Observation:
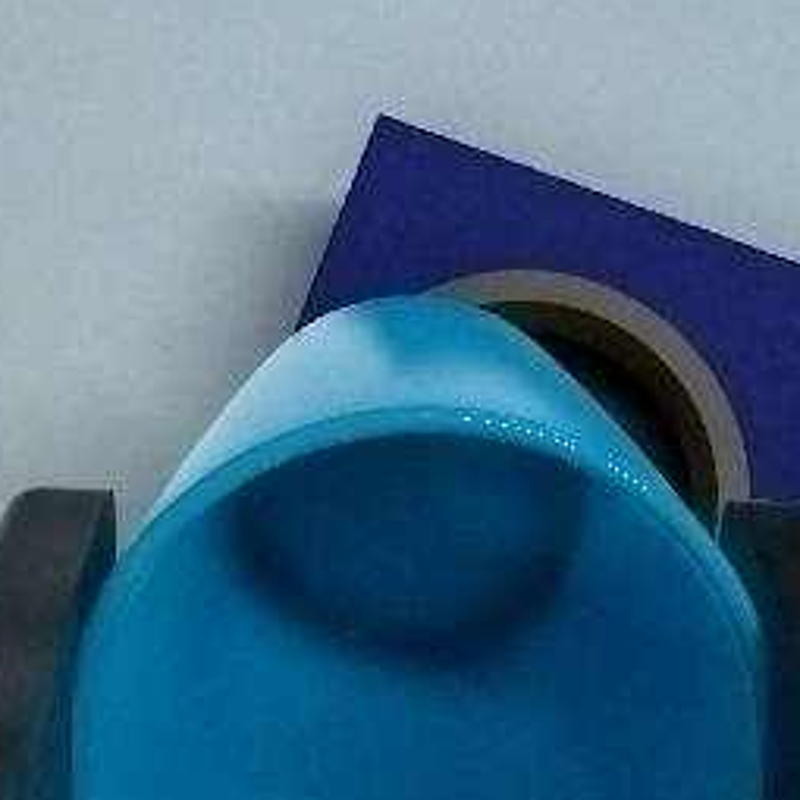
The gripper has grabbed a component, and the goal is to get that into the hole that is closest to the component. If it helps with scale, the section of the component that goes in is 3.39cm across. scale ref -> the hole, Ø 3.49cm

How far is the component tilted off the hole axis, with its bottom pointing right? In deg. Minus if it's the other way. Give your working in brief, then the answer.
Bottom at x=409, y=476
50 mm back along its center line: x=422, y=736
If it were straight, that would be at x=411, y=383
The difference has a component of 12.6 px right
At about 17.56 px/mm, that's 12.6 / 17.56 = 0.7 mm
Its rear end leans asin(0.7 / 50) = 1° that way, so its bottom points left
Final answer: -1
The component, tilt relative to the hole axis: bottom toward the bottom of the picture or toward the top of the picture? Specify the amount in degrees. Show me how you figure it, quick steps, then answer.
Bottom at x=409, y=476
50 mm back along its center line: x=422, y=736
If it were straight, that would be at x=411, y=383
The difference has a component of 348.7 px toward the bottom of the picture
At about 17.8 px/mm, that's 348.7 / 17.8 = 19.6 mm
Its rear end leans asin(19.6 / 50) = 23° that way, so its bottom points toward the top of the picture
Final answer: up, 23°
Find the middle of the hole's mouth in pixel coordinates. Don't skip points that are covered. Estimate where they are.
x=524, y=490
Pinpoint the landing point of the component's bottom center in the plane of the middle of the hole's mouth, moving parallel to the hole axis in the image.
x=408, y=493
